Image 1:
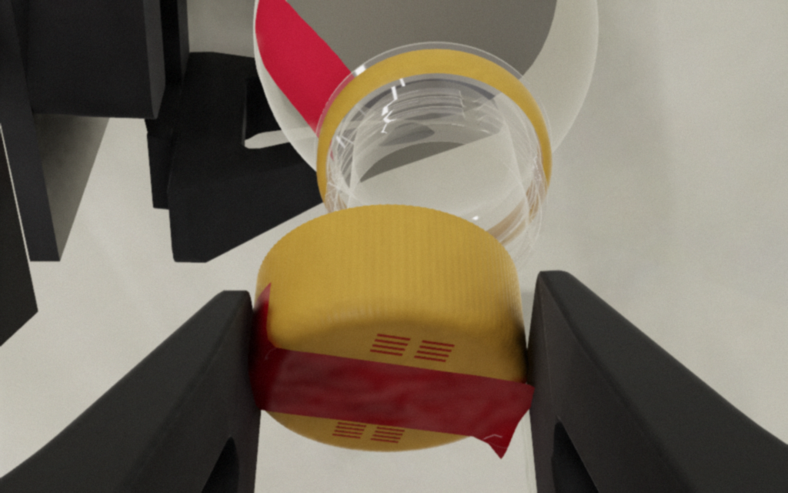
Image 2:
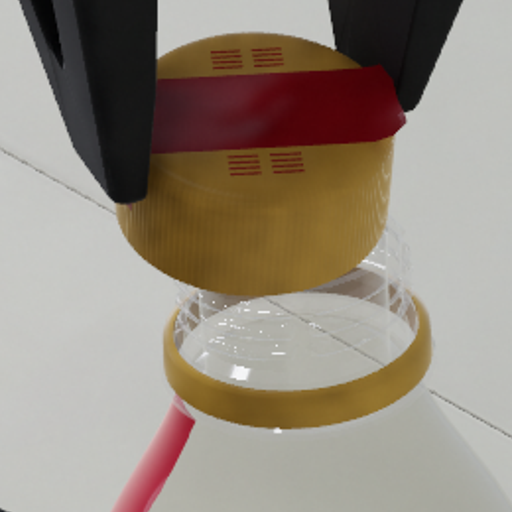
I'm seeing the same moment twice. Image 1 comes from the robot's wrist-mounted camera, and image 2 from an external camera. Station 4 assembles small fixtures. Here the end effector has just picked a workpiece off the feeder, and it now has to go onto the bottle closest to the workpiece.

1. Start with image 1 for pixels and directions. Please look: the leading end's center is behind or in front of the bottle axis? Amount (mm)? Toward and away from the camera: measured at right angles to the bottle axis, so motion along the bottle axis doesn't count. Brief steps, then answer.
Image 1: leading end at (387, 294), bottle at (437, 224)
Image 2: leading end at (250, 202), bottle at (289, 236)
Let g be the gap along the axis, d the offset away from image 1's camera, and s the offset to the right in image 1
s ≈ -5.8 mm
In image 1 it looks 7.6 mm out along the axis: 0.56 g + 0.83 d + 0.04 s = 7.6
In image 2 it looks 4.0 mm out along the axis: 0.87 g - 0.46 d + 0.18 s = 4.0
Solving: g = 8.0 mm, d = 4.1 mm
Answer: behind, 4.1 mm
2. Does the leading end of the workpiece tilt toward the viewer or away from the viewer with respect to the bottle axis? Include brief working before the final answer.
Leading end at (387, 294)
10 mm back along its center line: (388, 369)
If it were straight, that would be at (385, 354)
The difference has a component of 16.7 px away from the viewer
At about 6.98 px/mm, that's 16.7 / 6.98 = 2.4 mm
Its back end leans asin(2.4 / 10) = 14° that way, so its leading end points toward the viewer
Answer: toward
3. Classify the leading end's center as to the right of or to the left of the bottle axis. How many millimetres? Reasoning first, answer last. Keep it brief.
Leading end at (387, 294), bottle at (437, 224)
Gap along the axis ≈ 8.1 mm
Pushed straight on, it lands at (389, 252)
Its miss has a component of 48.5 px to the left
Scale that way ≈ 8.3 px/mm
Offset = 48.5 / 8.3 = 5.8 mm
Answer: left, 5.8 mm
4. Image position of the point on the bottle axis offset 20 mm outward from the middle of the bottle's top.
(443, 337)
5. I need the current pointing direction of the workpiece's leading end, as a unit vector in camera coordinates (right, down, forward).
[-0.01, -0.76, 0.65]
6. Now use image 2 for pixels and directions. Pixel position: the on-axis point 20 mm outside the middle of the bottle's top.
(278, 76)
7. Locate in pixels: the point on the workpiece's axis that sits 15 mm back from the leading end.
(257, 94)
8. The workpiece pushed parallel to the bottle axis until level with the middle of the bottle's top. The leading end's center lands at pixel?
(255, 266)
